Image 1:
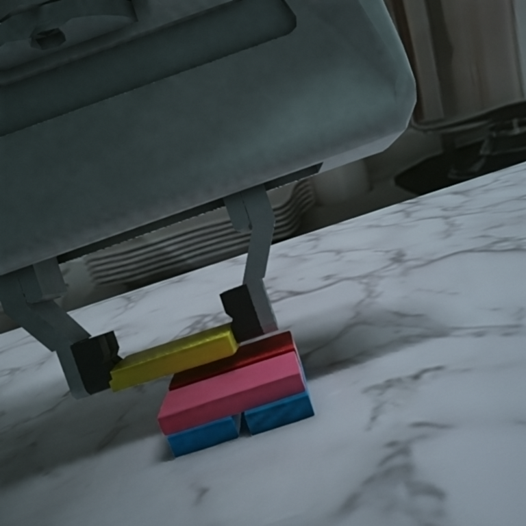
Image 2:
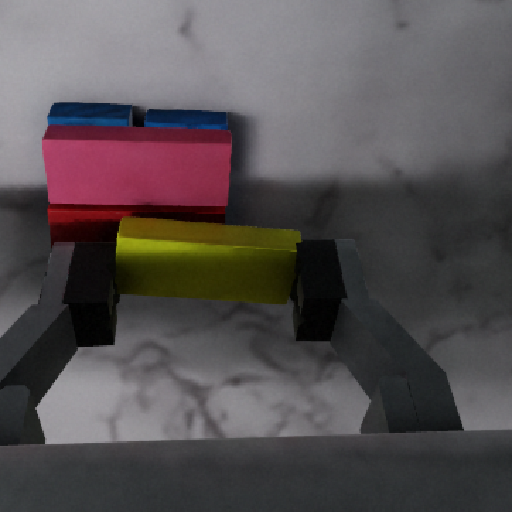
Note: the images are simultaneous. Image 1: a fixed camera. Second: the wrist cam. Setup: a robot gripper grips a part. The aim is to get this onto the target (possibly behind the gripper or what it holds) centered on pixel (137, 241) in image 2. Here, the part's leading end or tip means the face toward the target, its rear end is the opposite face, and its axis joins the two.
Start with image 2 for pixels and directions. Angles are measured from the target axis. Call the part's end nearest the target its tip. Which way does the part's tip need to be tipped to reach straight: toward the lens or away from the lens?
Away from the lens, by 3.6°.
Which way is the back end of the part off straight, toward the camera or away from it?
Away from the camera, by 3.6°.
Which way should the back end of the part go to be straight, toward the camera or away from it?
Toward the camera, by 3.6°.
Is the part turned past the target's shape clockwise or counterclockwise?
clockwise
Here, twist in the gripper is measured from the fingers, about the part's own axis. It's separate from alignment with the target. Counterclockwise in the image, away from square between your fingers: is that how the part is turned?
No
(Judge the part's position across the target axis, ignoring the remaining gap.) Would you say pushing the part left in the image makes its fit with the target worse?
No
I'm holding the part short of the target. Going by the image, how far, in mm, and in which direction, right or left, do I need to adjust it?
17 mm, left
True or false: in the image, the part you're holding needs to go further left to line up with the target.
True
